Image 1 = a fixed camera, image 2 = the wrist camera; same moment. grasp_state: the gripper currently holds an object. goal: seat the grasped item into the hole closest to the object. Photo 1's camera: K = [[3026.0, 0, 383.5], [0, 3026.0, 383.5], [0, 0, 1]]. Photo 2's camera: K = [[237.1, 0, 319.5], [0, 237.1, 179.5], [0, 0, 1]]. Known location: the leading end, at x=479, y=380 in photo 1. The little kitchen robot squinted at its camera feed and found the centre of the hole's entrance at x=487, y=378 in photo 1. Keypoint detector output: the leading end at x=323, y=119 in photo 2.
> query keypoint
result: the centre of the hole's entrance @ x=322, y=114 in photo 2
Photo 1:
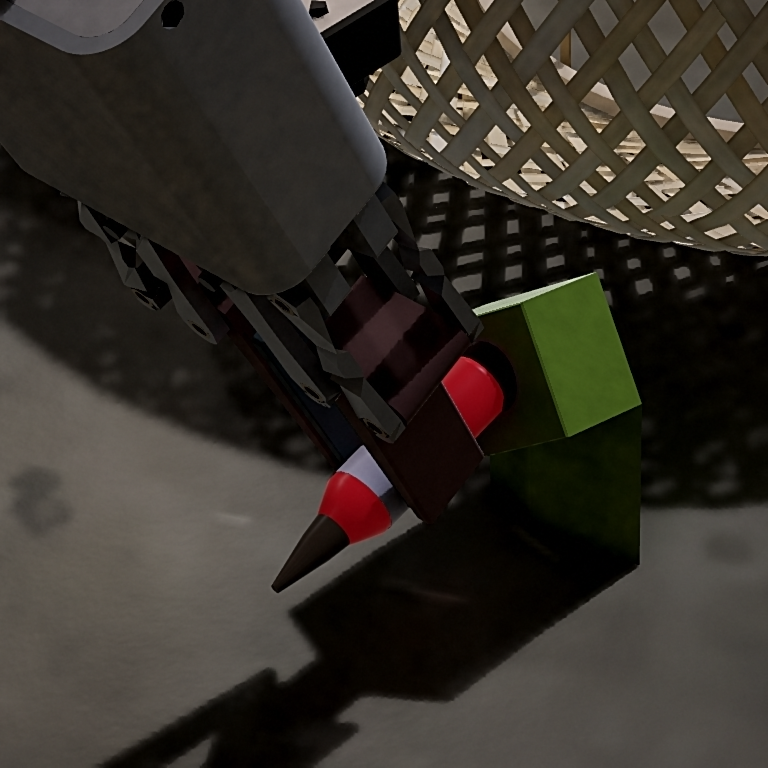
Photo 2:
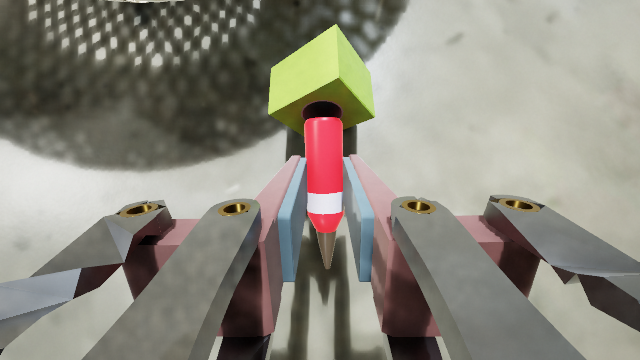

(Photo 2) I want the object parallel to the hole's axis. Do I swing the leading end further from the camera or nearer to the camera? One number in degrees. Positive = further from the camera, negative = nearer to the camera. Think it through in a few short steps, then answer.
If it were straight, the object would be seen about 56° from end-on
It's seen about 83° from end-on
Its tail end leans 83 - 56 = 27° further from the camera, so its leading end points nearer to the camera
=> 27
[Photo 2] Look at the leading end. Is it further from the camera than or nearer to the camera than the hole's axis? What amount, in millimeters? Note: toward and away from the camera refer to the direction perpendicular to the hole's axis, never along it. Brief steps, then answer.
Photo 2: leading end at x=323, y=119, hole at x=322, y=114
Photo 1: leading end at x=479, y=380, hole at x=487, y=378
Let g be the gap along the axis, d the offset away from photo 2's camera, and s the offset to the right in photo 2
s ≈ 0.4 mm
In photo 2 it looks 2.5 mm out along the axis: 0.81 g + 0.58 d = 2.5
In photo 1 it looks -0.2 mm across the axis (down is positive): 0.76 d + 0.65 s = -0.2
Solving: g = 3.5 mm, d = -0.6 mm
=> nearer, 0.6 mm
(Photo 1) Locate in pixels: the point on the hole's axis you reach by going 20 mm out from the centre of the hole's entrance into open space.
x=430, y=402
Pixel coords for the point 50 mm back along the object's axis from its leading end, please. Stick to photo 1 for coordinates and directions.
x=339, y=523
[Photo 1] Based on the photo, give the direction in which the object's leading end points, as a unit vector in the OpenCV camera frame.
[0.65, -0.65, 0.39]
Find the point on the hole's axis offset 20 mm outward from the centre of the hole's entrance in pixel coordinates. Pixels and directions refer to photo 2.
x=323, y=152
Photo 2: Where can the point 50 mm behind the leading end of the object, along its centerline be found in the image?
x=326, y=225
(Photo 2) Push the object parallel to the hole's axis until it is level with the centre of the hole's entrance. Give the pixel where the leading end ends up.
x=322, y=113
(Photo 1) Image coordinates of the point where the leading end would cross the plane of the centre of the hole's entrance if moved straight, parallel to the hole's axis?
x=488, y=376
